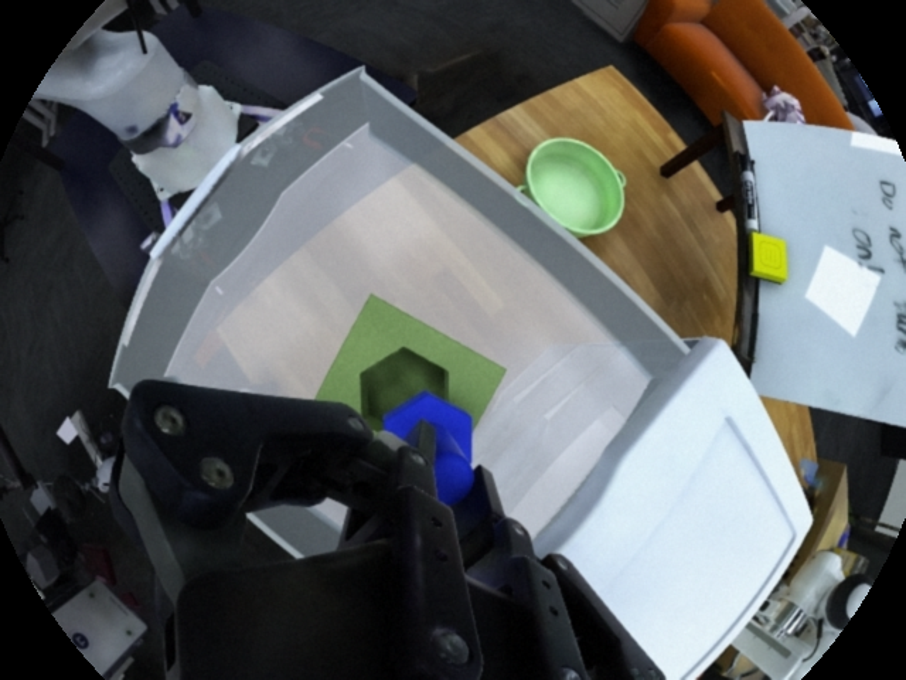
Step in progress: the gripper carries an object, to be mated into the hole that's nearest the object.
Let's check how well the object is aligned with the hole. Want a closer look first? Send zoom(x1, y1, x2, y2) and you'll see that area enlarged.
zoom(330, 310, 610, 590)
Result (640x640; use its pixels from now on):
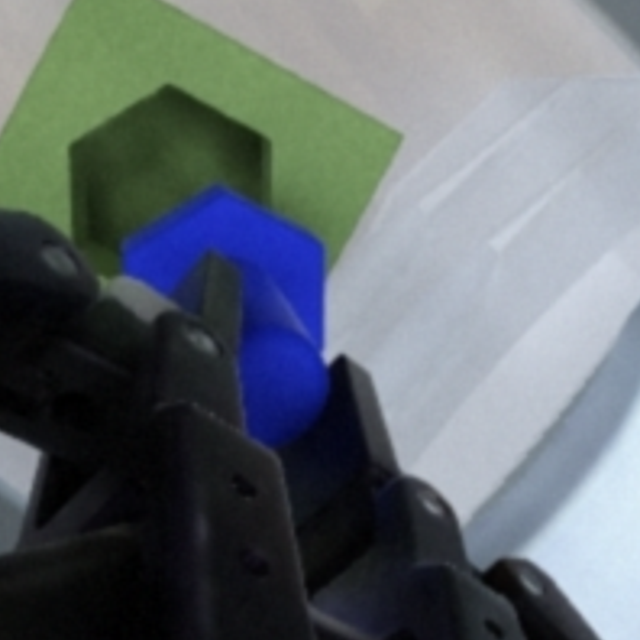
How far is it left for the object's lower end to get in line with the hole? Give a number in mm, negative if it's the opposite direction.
11.0
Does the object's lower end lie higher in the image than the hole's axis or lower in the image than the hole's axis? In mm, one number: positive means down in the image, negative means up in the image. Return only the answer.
19.8
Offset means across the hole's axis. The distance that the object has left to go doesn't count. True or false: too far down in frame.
True
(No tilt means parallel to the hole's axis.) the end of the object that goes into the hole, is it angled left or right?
left
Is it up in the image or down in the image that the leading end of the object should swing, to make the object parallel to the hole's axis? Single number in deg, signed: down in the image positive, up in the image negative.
3.3
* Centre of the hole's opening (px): (170, 201)
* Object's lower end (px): (219, 289)
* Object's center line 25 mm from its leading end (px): (235, 327)
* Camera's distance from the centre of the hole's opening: 17.8 cm
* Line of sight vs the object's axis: 19.4°
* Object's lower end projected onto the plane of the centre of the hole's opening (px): (219, 284)
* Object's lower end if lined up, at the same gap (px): (170, 204)
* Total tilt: 6.5°
